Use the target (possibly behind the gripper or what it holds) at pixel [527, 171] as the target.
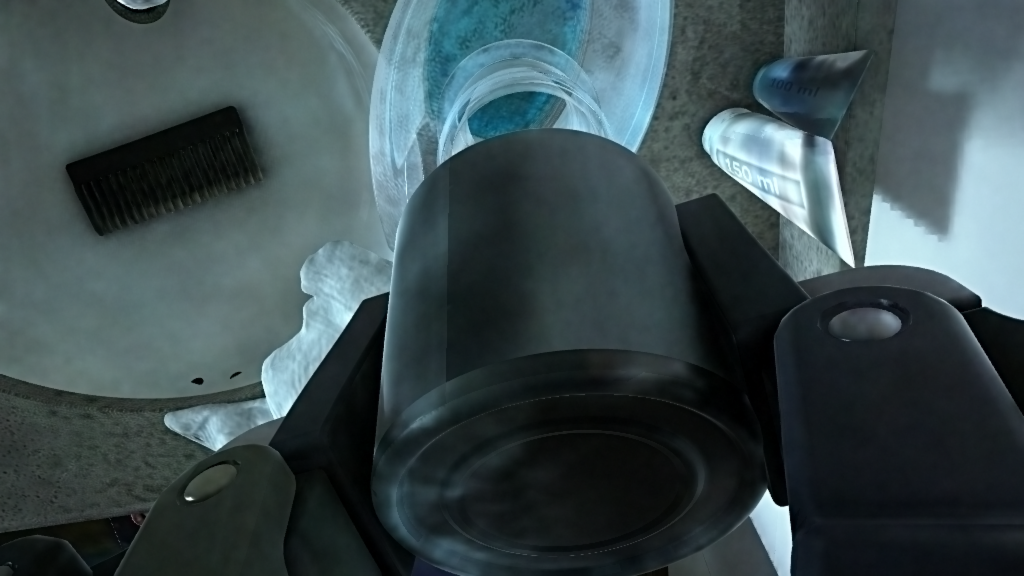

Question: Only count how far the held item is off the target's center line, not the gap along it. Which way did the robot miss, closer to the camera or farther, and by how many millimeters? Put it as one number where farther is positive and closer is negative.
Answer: +3.3 mm
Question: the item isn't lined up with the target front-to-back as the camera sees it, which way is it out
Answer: back, away from the camera
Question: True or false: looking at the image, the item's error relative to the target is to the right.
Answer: False
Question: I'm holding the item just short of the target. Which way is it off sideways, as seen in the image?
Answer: Left.
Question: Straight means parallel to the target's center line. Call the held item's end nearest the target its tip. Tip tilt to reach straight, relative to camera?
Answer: 14° away from the camera.
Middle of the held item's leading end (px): (537, 254)
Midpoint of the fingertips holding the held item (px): (555, 305)
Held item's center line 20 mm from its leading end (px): (550, 348)
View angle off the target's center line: 17°
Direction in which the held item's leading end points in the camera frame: [-0.05, -0.65, 0.76]
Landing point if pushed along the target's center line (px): (526, 187)
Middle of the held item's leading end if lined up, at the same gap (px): (538, 233)
